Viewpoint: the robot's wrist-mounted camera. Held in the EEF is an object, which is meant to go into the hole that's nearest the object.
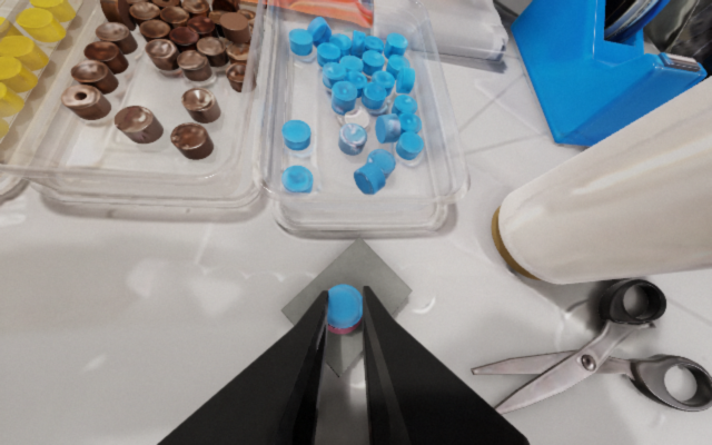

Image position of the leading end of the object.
x=341, y=308
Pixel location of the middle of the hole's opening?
x=341, y=308
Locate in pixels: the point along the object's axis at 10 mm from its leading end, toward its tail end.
x=343, y=305
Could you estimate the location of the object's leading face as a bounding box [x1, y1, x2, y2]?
[322, 289, 360, 328]
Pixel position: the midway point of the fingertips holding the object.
x=345, y=298
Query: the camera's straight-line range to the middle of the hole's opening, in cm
13.0 cm
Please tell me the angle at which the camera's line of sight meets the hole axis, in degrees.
7
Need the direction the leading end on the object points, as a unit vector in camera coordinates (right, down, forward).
[-0.14, 0.45, 0.88]
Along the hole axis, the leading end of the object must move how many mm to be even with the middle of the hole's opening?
Unclear from nearly end-on: about 0 to 11 mm. A side view would settle it.
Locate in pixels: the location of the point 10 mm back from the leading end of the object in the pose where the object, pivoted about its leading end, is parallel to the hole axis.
x=343, y=308
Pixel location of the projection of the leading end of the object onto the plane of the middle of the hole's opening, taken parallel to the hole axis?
x=340, y=308
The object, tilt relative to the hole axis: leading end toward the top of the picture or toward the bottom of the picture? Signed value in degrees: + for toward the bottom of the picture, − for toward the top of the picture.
+7
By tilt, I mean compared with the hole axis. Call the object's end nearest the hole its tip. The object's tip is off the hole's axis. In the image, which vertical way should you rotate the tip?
Up
